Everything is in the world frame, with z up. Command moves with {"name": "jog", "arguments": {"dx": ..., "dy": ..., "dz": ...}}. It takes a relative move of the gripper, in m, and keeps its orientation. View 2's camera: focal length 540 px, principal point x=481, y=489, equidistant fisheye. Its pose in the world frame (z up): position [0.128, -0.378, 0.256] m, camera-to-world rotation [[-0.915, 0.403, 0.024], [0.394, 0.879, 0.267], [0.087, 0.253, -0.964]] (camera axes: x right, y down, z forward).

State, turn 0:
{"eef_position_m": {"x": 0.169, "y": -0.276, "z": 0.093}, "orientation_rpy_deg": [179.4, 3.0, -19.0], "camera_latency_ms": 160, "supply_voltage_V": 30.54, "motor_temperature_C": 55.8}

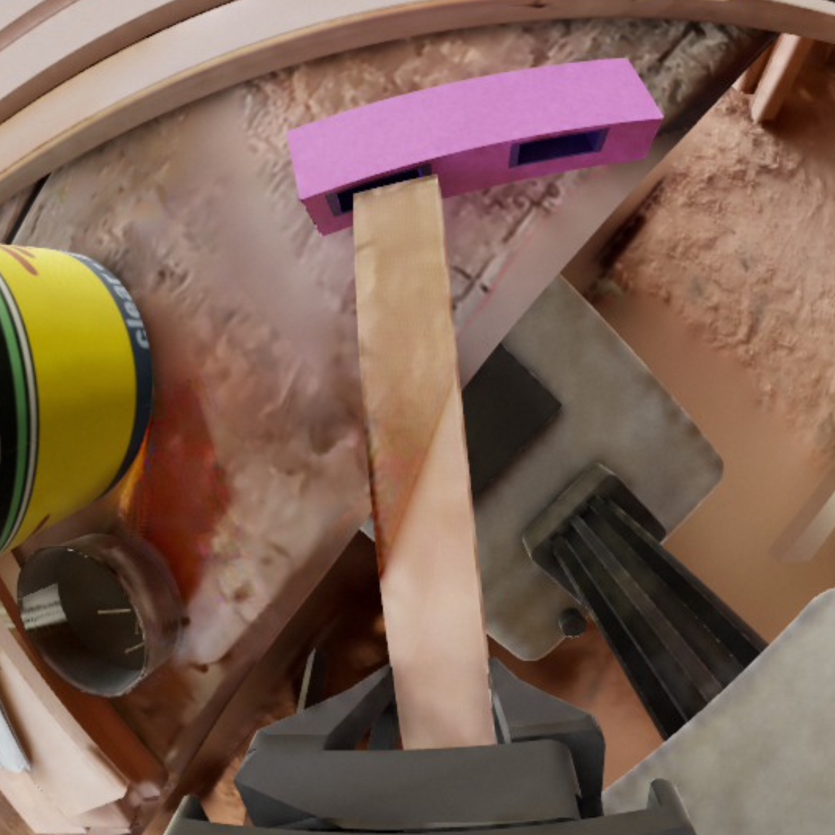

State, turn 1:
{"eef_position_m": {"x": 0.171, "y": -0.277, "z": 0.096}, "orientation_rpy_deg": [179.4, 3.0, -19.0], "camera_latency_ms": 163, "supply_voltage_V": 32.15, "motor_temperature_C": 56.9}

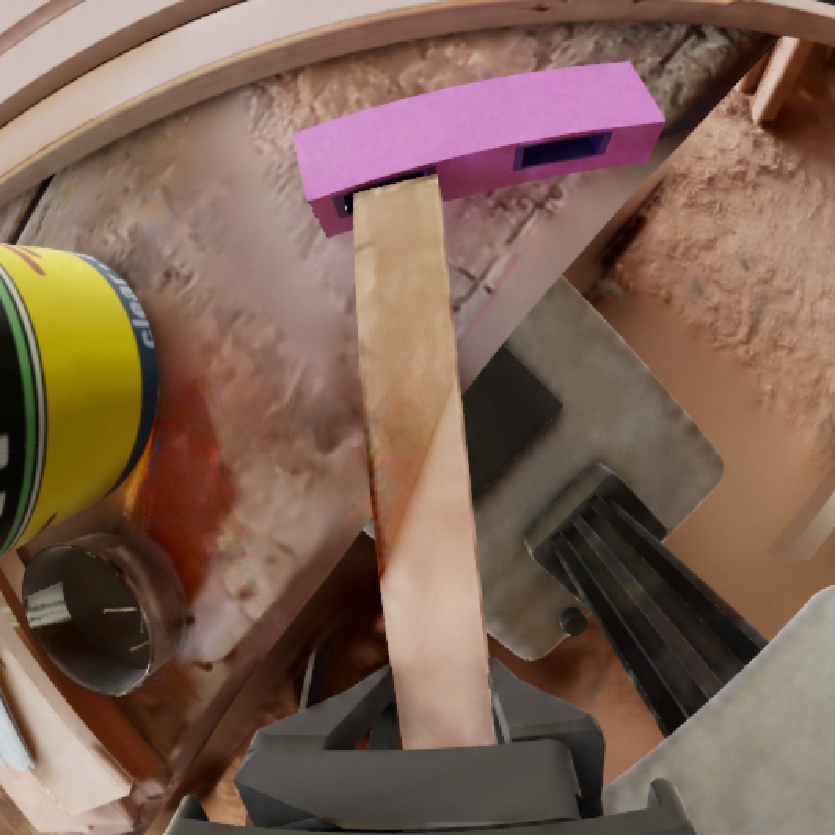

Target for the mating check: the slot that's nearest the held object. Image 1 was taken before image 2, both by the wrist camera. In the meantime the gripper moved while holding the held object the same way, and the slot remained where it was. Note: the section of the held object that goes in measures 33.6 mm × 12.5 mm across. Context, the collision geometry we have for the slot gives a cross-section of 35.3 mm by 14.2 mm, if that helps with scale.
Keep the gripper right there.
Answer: {"name": "jog", "arguments": {"dx": 0.000, "dy": 0.000, "dz": 0.000}}

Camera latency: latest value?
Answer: 163 ms

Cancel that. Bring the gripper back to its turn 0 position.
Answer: {"name": "jog", "arguments": {"dx": -0.002, "dy": 0.001, "dz": -0.003}}
